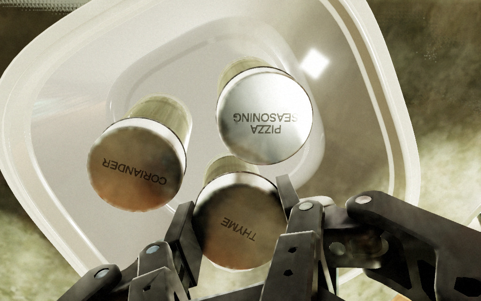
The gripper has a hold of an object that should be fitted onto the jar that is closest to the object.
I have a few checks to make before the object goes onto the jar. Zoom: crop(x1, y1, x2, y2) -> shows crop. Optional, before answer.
crop(130, 80, 350, 300)
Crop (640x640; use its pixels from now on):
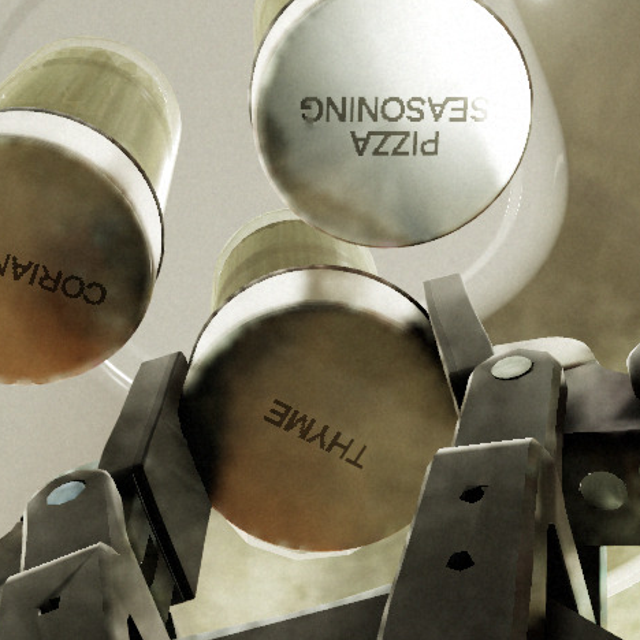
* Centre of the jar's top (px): [315, 475]
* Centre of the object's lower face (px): [320, 389]
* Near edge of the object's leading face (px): [306, 263]
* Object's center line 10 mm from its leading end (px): [319, 419]
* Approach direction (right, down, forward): [-0.07, -0.35, 0.93]
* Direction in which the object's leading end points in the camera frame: [0.02, -0.29, 0.96]
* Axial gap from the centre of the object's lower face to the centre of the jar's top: 5.3 mm
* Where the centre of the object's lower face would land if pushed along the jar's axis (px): [318, 373]
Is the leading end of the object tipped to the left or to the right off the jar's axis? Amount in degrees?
Right, 5 deg
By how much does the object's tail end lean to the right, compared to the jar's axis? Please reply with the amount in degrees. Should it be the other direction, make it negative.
-5
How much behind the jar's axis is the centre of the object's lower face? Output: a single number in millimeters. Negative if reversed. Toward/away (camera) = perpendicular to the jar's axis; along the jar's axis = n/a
-20.6
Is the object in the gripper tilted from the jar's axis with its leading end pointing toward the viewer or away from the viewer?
Away
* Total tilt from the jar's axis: 6 deg
